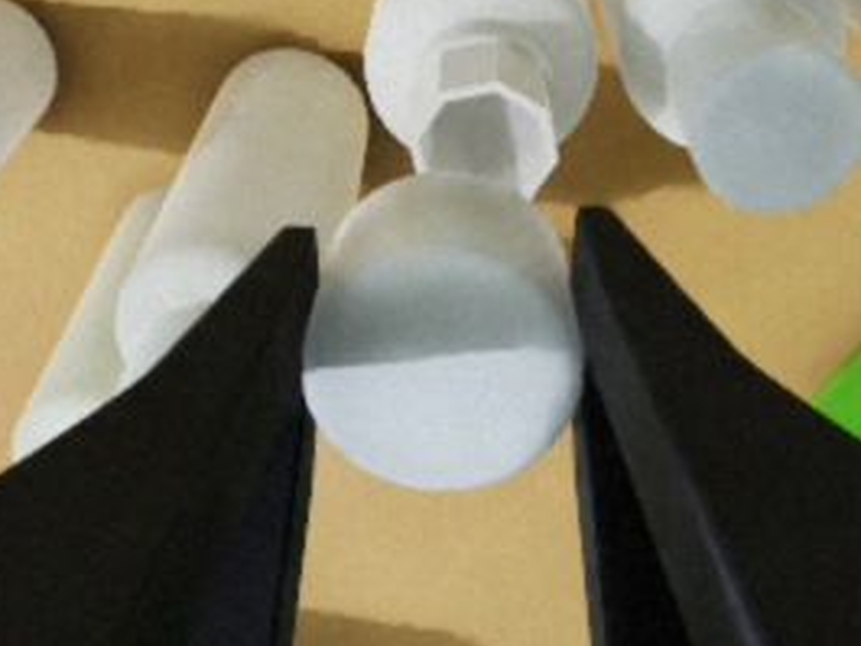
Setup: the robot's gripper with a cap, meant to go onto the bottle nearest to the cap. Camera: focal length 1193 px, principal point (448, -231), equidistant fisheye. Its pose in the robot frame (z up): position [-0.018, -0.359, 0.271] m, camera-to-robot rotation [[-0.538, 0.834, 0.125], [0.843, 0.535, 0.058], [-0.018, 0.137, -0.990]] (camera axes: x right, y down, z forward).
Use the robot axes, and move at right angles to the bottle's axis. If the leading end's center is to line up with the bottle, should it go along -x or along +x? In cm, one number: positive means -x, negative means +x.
0.1
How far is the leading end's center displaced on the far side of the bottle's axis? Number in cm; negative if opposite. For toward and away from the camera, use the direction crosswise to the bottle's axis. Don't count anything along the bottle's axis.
-0.2
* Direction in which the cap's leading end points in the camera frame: [0.01, 0.04, 1.00]
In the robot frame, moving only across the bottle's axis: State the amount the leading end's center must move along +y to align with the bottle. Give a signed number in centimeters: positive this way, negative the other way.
0.4
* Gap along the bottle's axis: 3.6 cm
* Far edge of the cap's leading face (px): (445, 387)
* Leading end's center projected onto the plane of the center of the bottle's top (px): (451, 137)
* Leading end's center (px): (446, 282)
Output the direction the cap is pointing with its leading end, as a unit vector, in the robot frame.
[0.15, 0.09, -0.98]
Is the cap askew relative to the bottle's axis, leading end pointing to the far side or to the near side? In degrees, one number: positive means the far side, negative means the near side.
10.2
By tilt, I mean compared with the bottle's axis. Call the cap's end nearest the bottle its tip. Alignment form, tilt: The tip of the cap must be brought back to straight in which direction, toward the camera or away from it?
The tip must be brought back 10.2° toward the camera.
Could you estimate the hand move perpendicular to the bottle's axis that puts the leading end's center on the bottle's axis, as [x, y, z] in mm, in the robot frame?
[-0.8, 4.5, 0.0]
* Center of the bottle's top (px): (483, 149)
